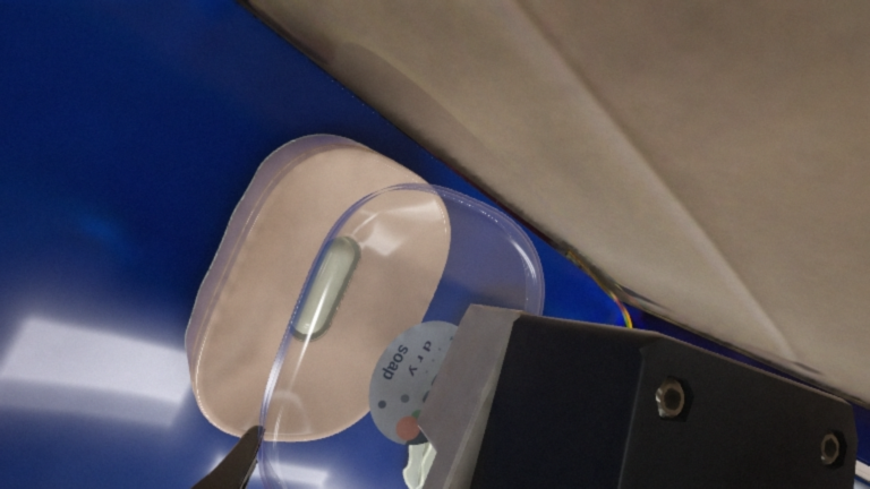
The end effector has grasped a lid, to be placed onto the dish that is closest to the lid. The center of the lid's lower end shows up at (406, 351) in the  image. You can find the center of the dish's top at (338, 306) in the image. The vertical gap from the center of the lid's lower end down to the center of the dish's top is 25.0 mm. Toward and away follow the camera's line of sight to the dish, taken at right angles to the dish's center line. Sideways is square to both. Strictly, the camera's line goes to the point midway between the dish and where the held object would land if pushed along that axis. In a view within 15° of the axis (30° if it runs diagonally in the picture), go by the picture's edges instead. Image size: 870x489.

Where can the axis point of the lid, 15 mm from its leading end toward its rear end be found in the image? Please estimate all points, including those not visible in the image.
(413, 361)
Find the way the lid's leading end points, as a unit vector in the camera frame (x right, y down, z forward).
[-0.26, 0.01, 0.97]
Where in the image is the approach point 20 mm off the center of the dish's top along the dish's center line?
(354, 326)
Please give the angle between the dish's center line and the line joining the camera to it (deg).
30°
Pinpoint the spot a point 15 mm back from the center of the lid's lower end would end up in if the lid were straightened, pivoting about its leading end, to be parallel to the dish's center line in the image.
(423, 370)
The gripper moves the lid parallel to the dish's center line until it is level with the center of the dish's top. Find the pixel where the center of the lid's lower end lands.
(381, 324)
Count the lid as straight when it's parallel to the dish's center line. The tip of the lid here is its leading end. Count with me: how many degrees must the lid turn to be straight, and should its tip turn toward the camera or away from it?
23 degrees, toward the camera.
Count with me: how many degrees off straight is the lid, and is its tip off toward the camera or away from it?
23 degrees, away from the camera.
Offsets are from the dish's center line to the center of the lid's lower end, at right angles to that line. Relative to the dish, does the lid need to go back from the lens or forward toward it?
Forward toward the lens, 22.2 mm.
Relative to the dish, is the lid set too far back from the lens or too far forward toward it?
Too far back from the lens, 22.2 mm.
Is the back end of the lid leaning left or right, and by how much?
Left, 3°
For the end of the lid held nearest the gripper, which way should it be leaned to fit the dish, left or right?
right
